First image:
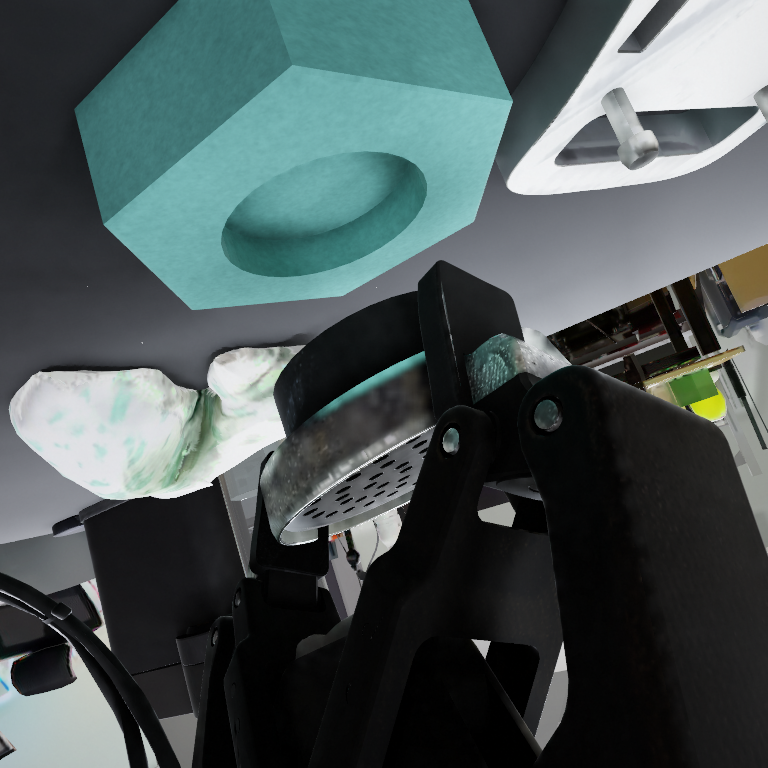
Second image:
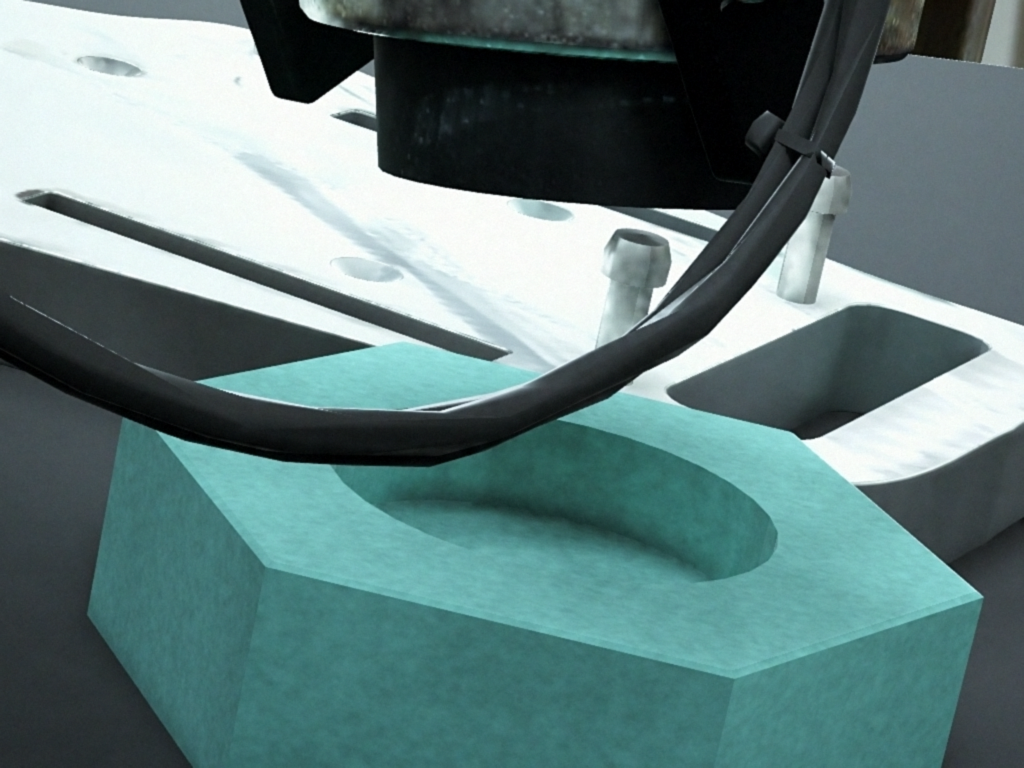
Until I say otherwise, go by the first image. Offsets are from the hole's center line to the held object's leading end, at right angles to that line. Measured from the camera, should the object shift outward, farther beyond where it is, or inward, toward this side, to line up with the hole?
Outward
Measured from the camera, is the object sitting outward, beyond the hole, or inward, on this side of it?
Inward
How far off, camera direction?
3.3 mm too close to the camera.
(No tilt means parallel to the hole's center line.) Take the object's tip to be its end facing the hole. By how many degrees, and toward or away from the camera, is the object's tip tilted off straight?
8 degrees, away from the camera.
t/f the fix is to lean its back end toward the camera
false
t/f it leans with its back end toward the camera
true
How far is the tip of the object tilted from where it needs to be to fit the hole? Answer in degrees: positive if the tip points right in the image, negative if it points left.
-9°
